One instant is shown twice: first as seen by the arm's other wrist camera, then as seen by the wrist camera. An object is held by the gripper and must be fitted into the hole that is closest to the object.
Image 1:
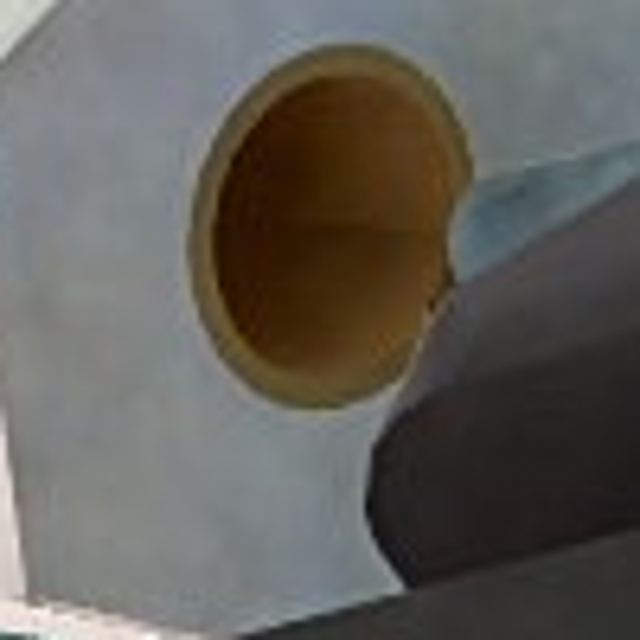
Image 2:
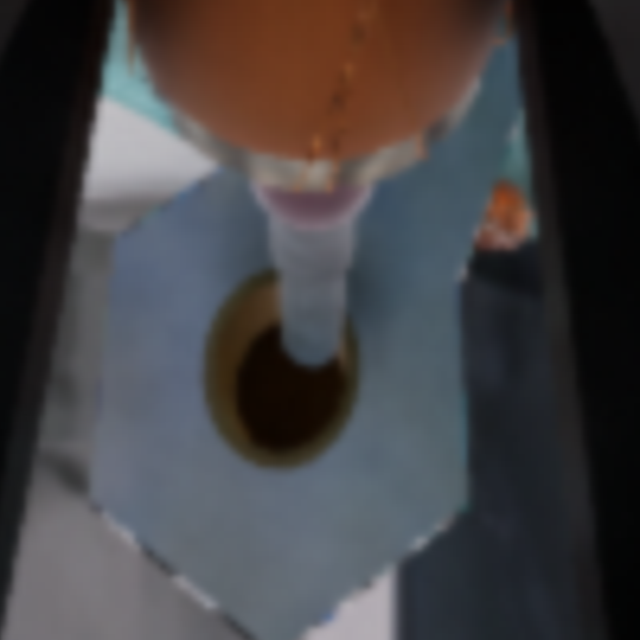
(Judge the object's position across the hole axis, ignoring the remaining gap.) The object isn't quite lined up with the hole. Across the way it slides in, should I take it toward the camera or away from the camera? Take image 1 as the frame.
toward
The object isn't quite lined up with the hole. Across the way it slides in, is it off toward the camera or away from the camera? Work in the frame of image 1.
away
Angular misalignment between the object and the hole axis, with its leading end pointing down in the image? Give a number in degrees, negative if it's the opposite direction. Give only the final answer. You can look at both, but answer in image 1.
14
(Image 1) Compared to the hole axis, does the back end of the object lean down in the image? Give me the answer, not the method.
no
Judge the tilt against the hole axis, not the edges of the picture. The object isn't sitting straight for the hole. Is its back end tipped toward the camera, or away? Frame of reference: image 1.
Away
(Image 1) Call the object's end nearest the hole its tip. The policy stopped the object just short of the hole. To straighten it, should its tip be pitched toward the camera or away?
Its tip should be pitched away from the camera.
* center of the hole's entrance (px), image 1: [336, 225]
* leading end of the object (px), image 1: [477, 248]
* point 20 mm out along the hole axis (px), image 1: [613, 242]
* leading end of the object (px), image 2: [311, 335]
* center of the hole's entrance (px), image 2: [281, 364]
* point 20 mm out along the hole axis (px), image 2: [275, 348]
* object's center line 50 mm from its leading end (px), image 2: [314, 38]
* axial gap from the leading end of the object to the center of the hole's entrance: 6 mm
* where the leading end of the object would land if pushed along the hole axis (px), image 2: [312, 340]
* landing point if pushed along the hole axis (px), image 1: [399, 242]
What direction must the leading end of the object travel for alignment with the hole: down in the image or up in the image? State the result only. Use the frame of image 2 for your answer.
down
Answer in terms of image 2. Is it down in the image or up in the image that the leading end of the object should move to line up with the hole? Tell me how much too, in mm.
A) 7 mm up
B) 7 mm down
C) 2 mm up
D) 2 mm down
D
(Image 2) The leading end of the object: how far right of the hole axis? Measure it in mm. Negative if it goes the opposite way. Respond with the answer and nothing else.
3
